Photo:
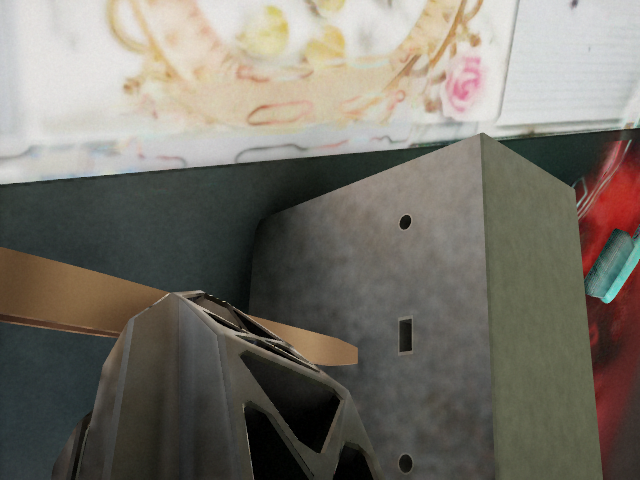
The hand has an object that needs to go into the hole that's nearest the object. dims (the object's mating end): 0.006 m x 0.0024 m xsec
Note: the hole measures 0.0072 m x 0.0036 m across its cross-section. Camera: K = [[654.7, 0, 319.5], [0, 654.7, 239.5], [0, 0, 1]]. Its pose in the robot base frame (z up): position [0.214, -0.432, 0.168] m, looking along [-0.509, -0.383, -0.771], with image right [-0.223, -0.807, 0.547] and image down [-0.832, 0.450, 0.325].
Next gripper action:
Shift the object 7 mm toward the top of the picture and 1 mm away from the viewer. Then push it straight in.
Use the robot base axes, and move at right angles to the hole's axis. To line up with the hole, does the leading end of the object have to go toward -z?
yes
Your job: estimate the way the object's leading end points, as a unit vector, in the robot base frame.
[-0.69, -0.72, 0.01]
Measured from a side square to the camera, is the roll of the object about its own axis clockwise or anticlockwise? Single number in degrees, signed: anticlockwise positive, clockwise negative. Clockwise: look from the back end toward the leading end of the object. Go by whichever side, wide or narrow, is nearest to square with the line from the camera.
+14.9
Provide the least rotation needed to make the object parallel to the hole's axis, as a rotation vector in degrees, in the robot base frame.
[1, -1, -1]
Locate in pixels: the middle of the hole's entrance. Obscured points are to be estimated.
(405, 335)
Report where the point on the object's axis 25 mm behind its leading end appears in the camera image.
(255, 336)
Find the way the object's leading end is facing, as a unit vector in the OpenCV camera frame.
[0.75, 0.25, 0.62]
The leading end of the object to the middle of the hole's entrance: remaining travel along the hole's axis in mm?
16 mm
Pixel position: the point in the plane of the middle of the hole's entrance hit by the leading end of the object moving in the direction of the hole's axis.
(403, 366)
